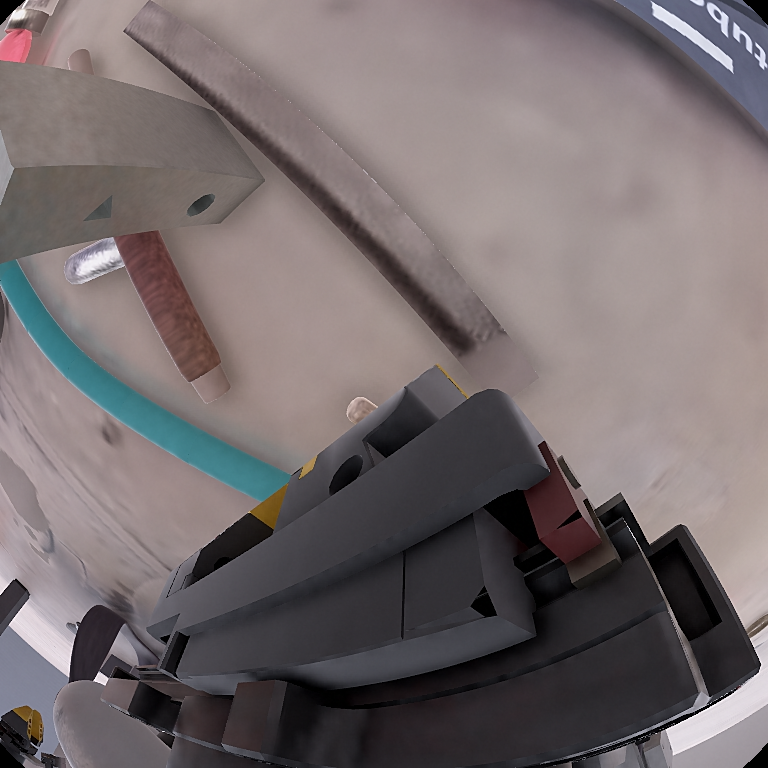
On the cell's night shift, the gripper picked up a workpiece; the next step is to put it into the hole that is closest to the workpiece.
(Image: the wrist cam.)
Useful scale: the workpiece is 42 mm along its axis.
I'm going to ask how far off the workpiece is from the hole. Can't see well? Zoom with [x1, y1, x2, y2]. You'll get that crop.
[150, 180, 480, 510]
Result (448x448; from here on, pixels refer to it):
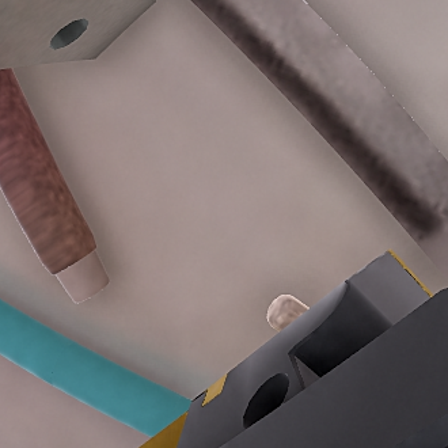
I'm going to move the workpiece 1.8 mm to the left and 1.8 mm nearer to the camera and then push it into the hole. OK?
No. Tilt the workpiece's tail end 17° to the left and 16° nearer to the camera, pivoting on its leading end. Then make that move, and guide it straight in.
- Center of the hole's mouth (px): (69, 34)
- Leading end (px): (276, 307)
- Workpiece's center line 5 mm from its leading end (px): (292, 318)
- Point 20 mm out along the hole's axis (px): (119, 107)
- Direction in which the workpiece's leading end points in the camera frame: [-0.68, -0.50, -0.54]
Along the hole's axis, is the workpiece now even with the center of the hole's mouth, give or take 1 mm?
No
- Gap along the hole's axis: 73.0 mm
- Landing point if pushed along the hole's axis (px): (78, 31)
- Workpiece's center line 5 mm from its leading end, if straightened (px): (289, 325)
